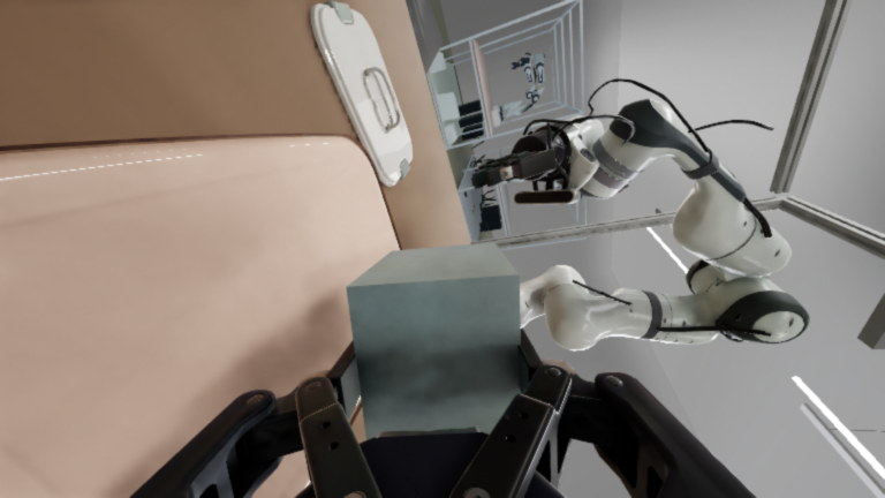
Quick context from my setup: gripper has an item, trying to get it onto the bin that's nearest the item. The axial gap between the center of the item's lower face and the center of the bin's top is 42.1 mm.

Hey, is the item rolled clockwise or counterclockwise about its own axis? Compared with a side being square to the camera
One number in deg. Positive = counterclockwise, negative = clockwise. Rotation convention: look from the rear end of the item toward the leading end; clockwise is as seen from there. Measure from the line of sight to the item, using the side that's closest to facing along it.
26

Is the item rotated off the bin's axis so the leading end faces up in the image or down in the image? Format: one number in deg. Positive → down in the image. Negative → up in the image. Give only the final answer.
-2

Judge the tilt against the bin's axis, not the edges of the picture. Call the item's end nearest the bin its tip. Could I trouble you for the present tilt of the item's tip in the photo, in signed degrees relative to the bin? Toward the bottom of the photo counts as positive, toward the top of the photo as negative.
-2°

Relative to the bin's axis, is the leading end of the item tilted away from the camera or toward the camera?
Toward

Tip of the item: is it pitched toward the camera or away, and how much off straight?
Toward, 15°

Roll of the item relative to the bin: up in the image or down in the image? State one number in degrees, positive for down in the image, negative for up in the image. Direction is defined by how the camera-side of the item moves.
-12

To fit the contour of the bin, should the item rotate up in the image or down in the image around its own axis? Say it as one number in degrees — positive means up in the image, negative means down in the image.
-12

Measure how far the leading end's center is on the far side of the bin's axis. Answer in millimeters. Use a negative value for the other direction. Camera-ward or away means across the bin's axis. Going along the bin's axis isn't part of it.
10.0

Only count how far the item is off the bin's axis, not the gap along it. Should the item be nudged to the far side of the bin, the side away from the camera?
No

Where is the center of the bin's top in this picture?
(316, 289)

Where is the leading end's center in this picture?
(381, 332)

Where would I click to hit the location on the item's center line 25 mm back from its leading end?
(420, 330)

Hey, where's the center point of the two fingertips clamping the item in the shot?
(440, 341)

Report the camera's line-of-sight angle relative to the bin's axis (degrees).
48

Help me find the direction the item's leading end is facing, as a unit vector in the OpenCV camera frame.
[-1.00, 0.07, 0.05]

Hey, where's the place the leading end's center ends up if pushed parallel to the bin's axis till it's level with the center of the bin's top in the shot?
(327, 335)
